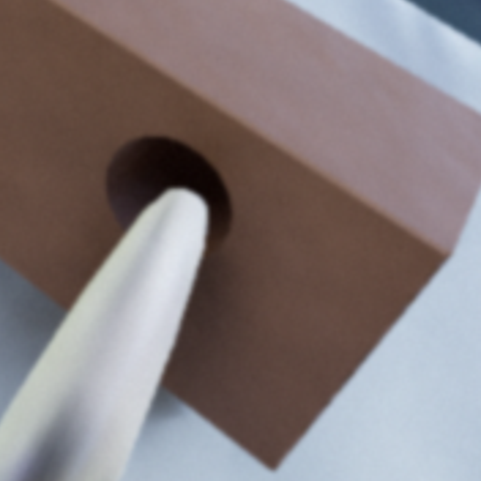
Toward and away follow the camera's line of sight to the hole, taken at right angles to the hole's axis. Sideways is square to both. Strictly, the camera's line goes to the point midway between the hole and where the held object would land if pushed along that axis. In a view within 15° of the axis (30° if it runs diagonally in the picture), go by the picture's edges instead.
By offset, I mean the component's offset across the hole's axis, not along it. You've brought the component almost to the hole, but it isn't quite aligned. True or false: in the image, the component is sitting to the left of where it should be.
False

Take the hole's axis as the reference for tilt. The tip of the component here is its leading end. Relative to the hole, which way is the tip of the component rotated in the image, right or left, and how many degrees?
Left, 12 degrees

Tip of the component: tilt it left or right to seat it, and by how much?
Right by 12°

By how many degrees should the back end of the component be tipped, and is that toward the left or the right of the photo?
12°, toward the left.

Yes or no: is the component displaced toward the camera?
Yes

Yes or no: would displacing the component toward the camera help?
No

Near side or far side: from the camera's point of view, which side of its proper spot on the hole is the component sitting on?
Near side

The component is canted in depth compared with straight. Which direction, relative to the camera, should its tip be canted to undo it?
Away from the camera

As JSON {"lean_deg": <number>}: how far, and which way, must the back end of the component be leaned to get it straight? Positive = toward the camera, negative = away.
{"lean_deg": 13}

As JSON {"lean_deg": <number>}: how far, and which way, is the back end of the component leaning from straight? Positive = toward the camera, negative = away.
{"lean_deg": -13}
